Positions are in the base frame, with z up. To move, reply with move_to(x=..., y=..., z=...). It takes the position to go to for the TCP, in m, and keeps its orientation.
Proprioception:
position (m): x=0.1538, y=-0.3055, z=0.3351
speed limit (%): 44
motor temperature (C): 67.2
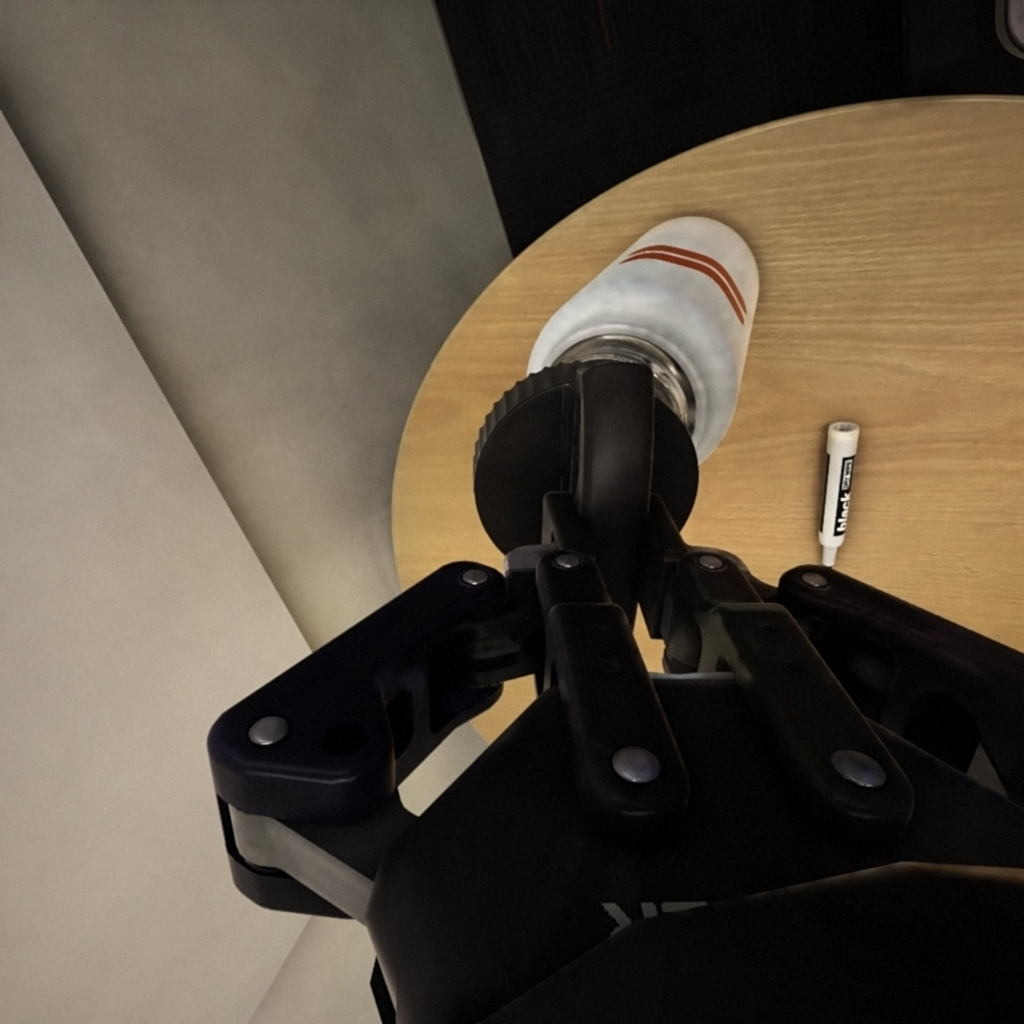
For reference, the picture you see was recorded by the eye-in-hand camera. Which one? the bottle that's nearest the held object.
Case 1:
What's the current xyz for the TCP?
x=0.1538, y=-0.3055, z=0.3351
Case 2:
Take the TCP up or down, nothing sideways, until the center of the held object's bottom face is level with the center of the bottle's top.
move_to(x=0.1538, y=-0.3055, z=0.2925)
